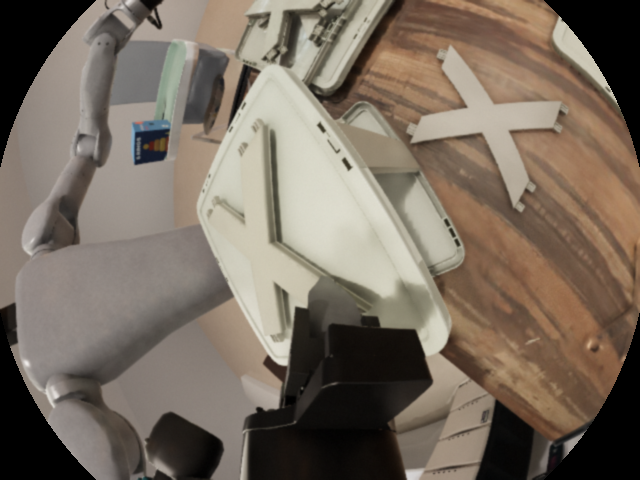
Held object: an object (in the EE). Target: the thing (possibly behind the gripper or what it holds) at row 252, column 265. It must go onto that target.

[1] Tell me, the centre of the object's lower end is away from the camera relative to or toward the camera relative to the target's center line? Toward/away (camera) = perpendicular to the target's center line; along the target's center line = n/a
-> toward
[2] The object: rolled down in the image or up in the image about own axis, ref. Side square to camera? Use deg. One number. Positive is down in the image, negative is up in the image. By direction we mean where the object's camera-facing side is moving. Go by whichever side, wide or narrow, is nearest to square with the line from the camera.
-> -12
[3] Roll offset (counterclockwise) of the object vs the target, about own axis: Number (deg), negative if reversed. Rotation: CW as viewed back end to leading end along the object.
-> 0
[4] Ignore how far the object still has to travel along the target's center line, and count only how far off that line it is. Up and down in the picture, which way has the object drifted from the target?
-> Up
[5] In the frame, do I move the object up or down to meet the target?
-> down
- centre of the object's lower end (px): (266, 250)
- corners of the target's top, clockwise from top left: (270, 55), (456, 351), (275, 365), (194, 208)
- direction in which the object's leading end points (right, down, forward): [0.62, -0.26, 0.74]
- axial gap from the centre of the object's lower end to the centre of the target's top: 4.8 mm
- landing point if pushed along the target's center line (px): (270, 248)
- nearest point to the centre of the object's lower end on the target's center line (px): (261, 254)
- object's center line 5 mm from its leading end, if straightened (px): (262, 252)
